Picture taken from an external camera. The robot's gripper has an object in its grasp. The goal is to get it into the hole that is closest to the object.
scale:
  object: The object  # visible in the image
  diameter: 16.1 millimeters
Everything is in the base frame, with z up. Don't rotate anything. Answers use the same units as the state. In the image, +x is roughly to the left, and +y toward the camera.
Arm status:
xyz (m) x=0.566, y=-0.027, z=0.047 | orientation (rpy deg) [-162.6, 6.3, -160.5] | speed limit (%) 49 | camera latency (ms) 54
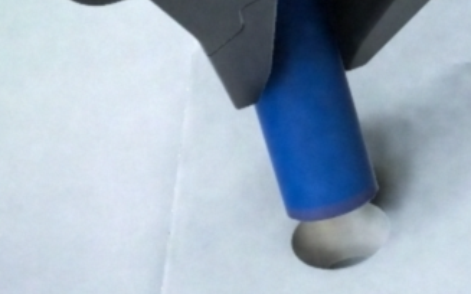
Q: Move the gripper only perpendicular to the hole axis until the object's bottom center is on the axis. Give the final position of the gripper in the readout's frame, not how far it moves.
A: x=0.566, y=-0.027, z=0.047
